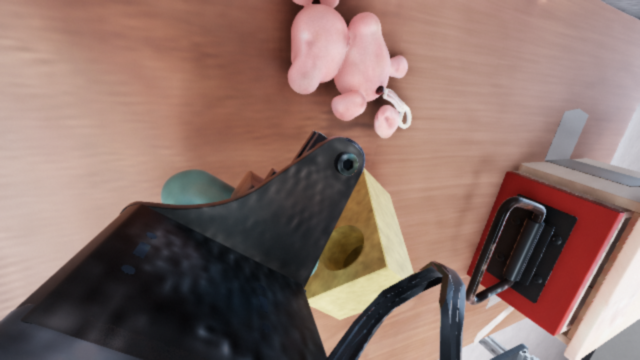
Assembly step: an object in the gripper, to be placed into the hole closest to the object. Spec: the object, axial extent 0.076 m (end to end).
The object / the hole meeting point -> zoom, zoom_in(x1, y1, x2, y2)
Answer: zoom_in(140, 60, 440, 360)
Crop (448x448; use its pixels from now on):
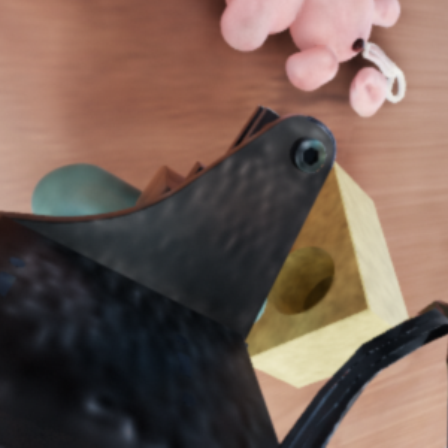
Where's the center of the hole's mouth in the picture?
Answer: (298, 279)
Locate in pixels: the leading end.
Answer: (259, 312)
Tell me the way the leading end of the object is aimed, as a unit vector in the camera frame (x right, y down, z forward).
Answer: [0.79, 0.56, 0.26]
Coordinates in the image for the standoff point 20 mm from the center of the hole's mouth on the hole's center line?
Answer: (262, 253)
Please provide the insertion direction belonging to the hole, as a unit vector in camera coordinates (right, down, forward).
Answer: [0.61, 0.54, 0.58]
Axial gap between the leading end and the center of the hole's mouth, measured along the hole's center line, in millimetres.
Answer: 8.7 mm
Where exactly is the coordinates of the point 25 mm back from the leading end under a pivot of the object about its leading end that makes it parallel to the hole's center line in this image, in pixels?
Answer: (205, 280)
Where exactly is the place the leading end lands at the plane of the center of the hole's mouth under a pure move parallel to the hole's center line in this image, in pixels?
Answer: (276, 321)
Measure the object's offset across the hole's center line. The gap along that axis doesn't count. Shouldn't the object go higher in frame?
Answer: Yes
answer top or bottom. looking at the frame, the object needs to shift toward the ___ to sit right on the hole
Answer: top
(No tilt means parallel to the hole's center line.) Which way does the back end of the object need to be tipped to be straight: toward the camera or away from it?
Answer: The back end needs to be tipped toward the camera.
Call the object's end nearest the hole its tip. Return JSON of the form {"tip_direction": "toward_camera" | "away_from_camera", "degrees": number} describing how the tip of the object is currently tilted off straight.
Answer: {"tip_direction": "toward_camera", "degrees": 21}
